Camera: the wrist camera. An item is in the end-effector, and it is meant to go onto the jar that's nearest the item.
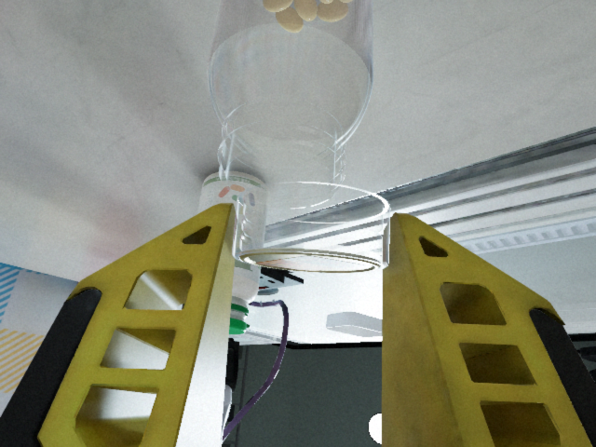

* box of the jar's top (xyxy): [218, 147, 340, 209]

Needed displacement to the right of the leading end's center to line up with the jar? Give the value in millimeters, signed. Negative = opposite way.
-9.2

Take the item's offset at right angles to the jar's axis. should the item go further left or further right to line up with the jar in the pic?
further left
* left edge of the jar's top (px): (218, 177)

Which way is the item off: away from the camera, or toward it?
toward

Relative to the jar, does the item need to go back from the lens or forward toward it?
Back from the lens, 3.2 mm.
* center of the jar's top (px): (279, 182)
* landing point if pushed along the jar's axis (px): (314, 179)
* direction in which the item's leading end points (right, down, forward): [0.07, -0.97, 0.22]

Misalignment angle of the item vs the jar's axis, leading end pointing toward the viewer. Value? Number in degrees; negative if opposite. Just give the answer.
11.0

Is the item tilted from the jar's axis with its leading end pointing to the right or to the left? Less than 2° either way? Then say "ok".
ok
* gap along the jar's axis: 7.9 mm
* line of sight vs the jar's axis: 60.6°
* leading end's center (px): (313, 205)
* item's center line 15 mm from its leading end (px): (309, 263)
